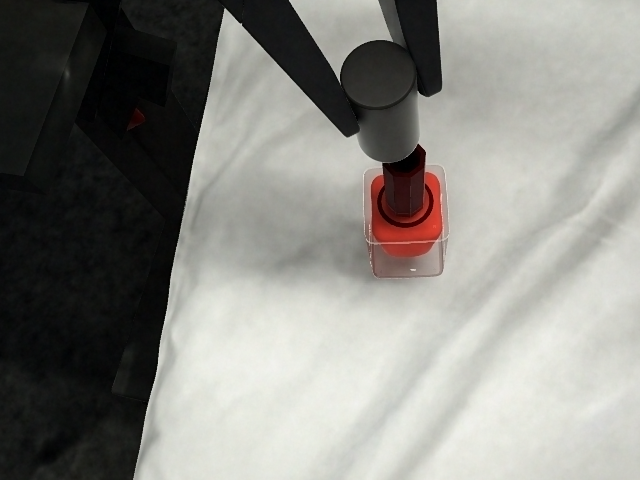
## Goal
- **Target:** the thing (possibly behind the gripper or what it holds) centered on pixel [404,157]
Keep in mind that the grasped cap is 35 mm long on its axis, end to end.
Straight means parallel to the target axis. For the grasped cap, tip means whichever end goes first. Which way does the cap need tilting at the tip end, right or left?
Left

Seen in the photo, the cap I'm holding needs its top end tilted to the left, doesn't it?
No

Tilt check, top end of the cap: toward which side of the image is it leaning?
Left

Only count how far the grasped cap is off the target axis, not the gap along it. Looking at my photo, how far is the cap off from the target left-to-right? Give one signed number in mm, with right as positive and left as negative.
-4 mm

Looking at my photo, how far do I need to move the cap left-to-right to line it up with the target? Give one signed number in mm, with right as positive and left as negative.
+4 mm

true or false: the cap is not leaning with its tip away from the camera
false

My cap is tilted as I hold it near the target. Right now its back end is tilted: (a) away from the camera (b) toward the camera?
b

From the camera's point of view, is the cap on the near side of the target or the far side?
The far side.
